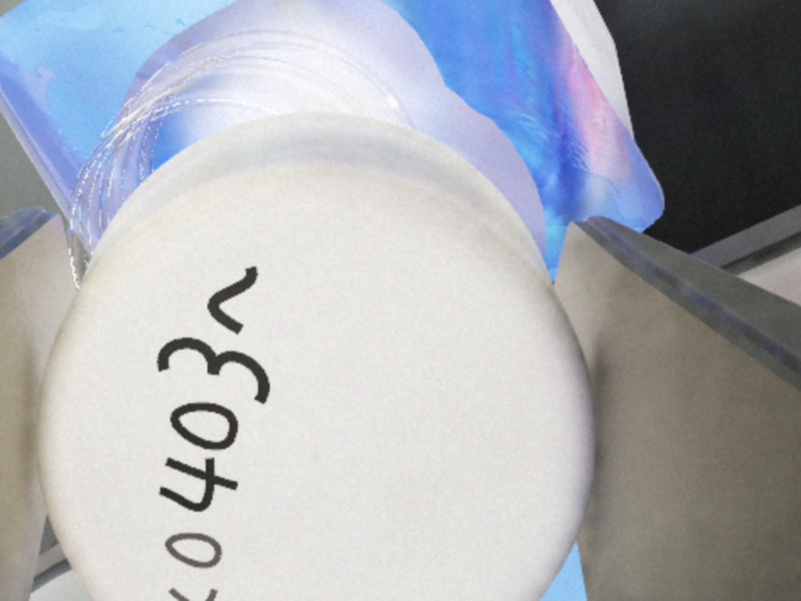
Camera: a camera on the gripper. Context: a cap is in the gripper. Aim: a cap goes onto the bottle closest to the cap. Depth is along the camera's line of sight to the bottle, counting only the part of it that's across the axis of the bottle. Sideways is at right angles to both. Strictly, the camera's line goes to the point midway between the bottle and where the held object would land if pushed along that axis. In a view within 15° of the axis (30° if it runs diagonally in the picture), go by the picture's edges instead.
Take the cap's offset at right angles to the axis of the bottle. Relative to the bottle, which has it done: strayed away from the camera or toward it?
toward
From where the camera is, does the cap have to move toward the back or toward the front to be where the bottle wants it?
back
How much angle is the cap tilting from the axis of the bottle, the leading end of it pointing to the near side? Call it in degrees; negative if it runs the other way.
-8
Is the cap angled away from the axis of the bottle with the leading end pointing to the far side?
yes
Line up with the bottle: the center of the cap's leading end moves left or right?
left
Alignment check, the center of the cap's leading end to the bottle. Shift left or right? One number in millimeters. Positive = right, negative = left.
-13
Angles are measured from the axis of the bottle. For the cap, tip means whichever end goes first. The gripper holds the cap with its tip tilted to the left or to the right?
The tip is tilted to the left.
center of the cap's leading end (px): [316, 351]
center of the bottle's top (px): [214, 248]
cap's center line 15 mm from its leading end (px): [315, 407]
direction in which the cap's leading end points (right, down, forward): [0.02, -0.27, 0.96]
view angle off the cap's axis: 16°
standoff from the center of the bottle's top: 29 mm
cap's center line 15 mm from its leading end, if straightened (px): [286, 421]
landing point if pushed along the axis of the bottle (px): [359, 251]
